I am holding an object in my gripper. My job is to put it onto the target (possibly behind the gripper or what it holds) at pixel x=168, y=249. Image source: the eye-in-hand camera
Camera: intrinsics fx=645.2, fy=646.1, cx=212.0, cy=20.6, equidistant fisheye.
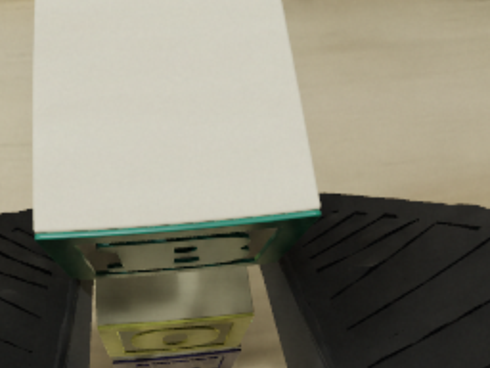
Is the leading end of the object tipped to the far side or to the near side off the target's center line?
Far side
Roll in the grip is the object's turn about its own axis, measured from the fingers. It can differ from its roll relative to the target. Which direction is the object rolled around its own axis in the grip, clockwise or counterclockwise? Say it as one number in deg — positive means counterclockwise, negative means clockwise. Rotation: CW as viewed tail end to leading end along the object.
1
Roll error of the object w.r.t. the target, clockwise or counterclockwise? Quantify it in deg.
0°
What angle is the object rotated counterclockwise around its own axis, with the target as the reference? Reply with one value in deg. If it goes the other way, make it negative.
0
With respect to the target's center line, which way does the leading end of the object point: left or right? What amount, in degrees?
0°
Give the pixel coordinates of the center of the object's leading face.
(165, 174)
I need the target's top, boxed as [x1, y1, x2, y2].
[89, 174, 255, 329]
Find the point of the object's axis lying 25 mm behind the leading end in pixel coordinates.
(166, 108)
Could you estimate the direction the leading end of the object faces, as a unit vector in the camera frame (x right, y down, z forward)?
[-0.07, 0.51, 0.86]
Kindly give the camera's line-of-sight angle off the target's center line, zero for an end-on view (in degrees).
20°
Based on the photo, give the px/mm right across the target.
5.2
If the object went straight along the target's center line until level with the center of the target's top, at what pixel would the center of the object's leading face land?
(165, 248)
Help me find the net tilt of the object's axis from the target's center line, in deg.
10°
